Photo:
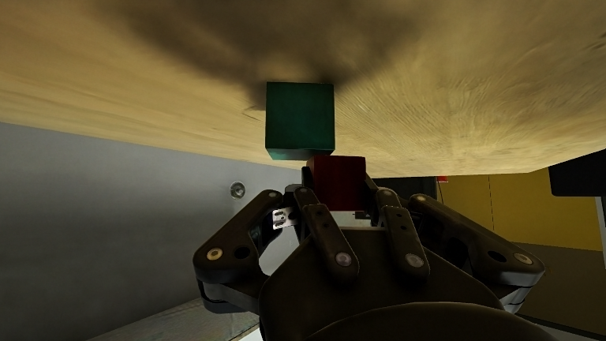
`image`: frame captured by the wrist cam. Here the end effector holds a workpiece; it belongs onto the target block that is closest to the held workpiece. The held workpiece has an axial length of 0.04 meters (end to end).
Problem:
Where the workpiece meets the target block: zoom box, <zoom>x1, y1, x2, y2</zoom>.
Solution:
<zoom>200, 80, 430, 310</zoom>
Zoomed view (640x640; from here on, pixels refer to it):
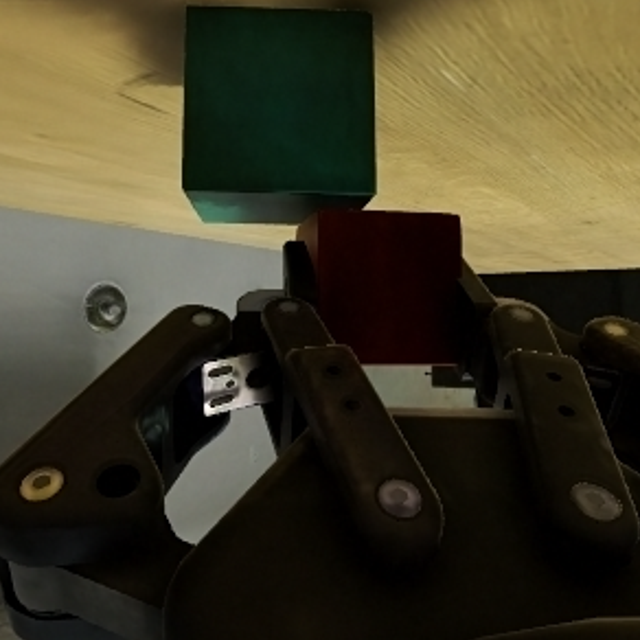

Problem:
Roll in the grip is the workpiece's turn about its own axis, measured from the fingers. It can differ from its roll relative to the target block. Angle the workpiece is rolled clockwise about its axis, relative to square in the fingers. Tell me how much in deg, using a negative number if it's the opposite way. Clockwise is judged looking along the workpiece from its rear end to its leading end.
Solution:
6

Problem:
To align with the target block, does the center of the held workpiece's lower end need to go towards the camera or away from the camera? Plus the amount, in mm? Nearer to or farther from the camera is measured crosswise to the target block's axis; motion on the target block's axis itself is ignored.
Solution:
Hard to tell from this view: probably between 10.0 mm towards and 4.0 mm away. I'd look again from closer, or from another side.

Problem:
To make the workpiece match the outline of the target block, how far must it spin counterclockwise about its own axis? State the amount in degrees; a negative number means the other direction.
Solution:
5

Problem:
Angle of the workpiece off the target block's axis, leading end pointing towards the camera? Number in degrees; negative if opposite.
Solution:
1
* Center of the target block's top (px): (277, 212)
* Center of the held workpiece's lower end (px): (370, 220)
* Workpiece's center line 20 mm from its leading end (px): (370, 289)
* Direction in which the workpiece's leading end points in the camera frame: [0.01, -0.99, 0.10]
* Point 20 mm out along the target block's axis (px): (276, 279)
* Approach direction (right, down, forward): [0.01, -0.99, 0.11]
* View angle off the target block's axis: 80°
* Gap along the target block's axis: 2.9 mm
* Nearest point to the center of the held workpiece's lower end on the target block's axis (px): (277, 221)
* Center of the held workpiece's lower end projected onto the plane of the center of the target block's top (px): (370, 210)
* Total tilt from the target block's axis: 1°
